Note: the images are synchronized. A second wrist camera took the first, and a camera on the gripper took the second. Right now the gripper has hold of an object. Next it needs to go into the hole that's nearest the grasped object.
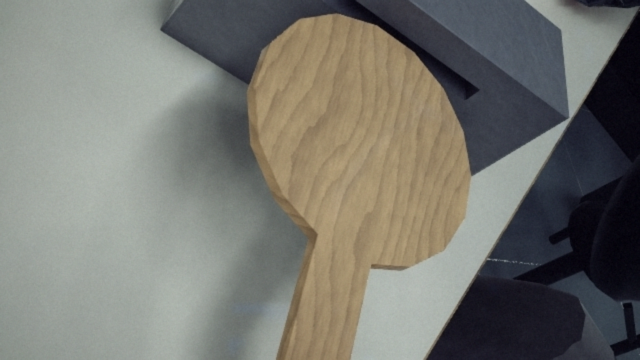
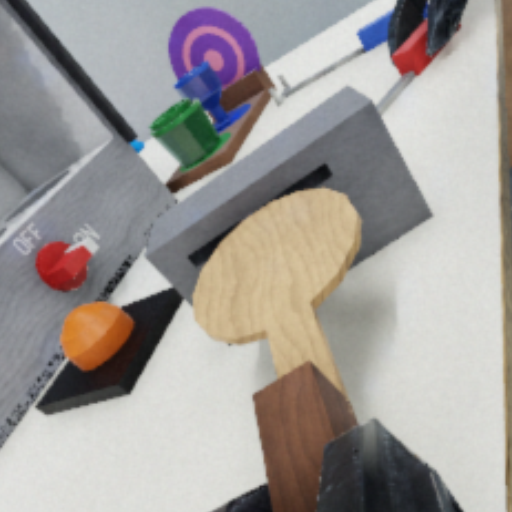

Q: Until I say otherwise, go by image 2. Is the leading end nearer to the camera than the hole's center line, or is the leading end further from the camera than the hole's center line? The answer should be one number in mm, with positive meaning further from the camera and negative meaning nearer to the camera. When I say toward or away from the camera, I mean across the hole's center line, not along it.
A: -2.5
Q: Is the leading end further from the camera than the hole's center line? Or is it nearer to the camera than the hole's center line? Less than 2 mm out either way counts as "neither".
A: Nearer
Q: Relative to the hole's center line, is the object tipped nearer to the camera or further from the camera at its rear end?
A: Further
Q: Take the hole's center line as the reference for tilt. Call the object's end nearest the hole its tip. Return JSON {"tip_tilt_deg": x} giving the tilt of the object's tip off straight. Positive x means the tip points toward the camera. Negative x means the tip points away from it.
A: {"tip_tilt_deg": 7}
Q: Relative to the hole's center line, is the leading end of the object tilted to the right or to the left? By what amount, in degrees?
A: 2 deg left
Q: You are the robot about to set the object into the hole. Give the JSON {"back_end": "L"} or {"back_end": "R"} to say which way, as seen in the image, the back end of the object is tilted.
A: {"back_end": "R"}
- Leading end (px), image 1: (391, 41)
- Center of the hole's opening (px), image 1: (384, 32)
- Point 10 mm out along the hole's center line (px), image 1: (381, 56)
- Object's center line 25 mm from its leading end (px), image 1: (374, 110)
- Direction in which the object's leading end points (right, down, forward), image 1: [0.22, -0.82, 0.53]
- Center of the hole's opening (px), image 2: (258, 216)
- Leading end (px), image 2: (258, 215)
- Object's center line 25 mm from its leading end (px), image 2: (268, 247)
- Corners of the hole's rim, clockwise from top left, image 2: (186, 257), (325, 162), (333, 175), (196, 267)
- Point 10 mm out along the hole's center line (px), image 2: (260, 225)
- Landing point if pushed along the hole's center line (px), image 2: (257, 211)
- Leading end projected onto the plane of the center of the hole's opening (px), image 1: (392, 30)
